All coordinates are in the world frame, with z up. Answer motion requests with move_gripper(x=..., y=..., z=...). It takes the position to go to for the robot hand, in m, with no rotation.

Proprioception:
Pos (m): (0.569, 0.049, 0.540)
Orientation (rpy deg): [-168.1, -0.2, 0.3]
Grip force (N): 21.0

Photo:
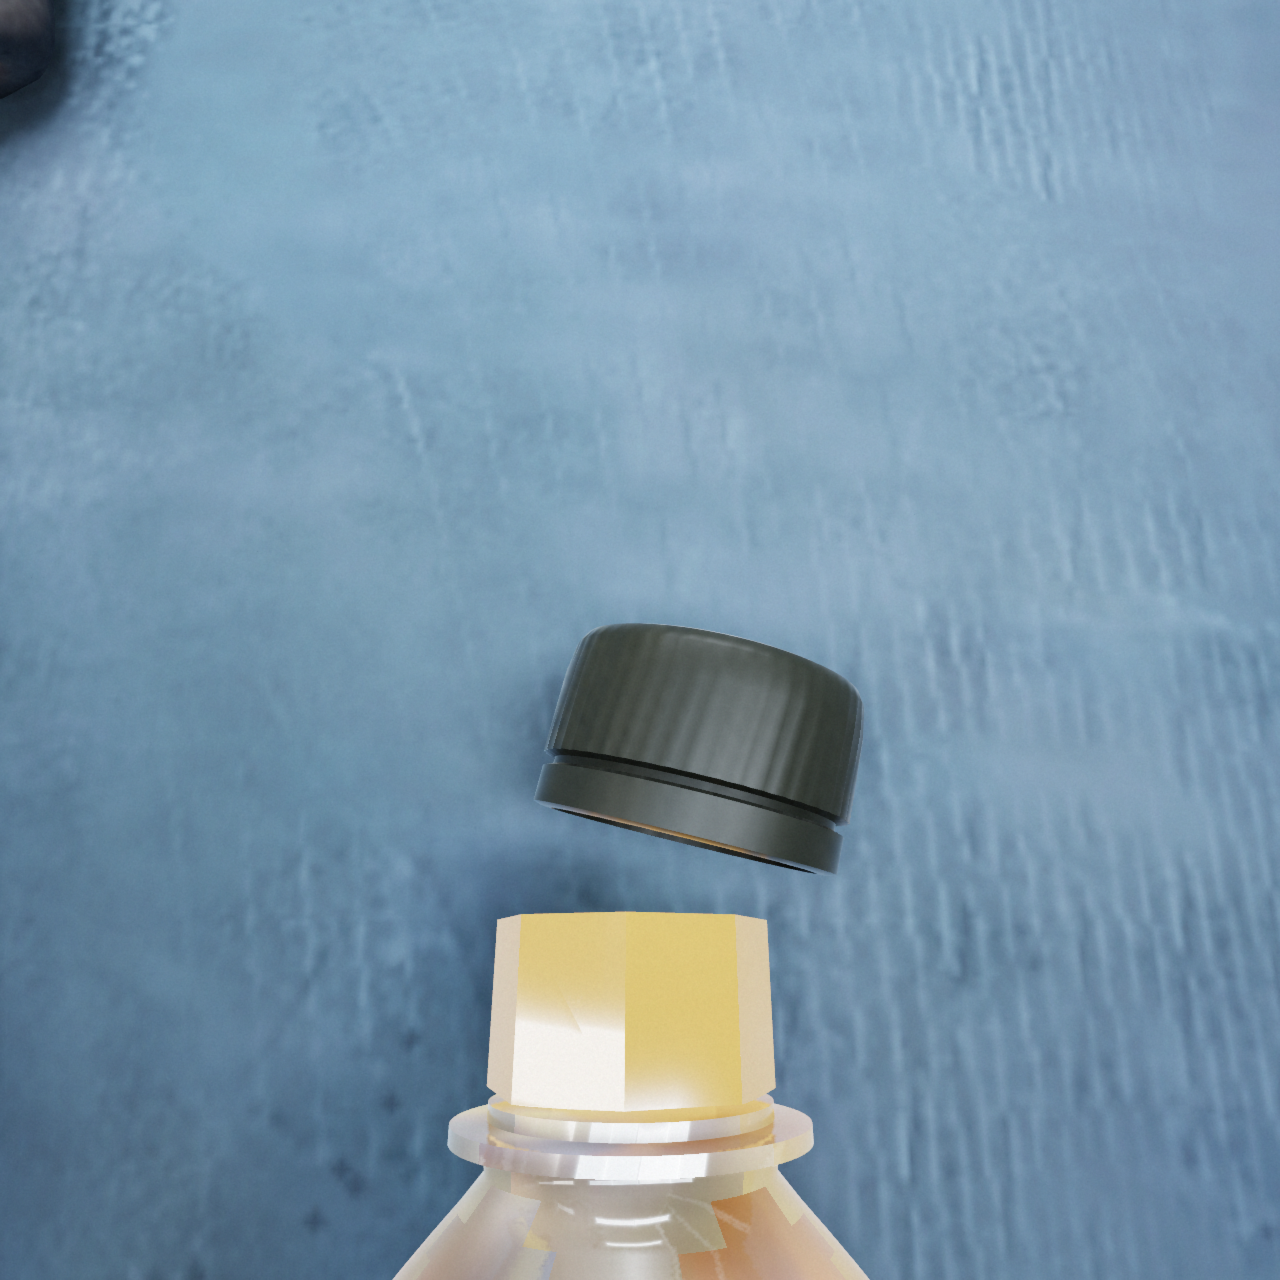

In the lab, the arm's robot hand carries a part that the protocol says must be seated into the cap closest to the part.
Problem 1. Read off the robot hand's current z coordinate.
0.540 m
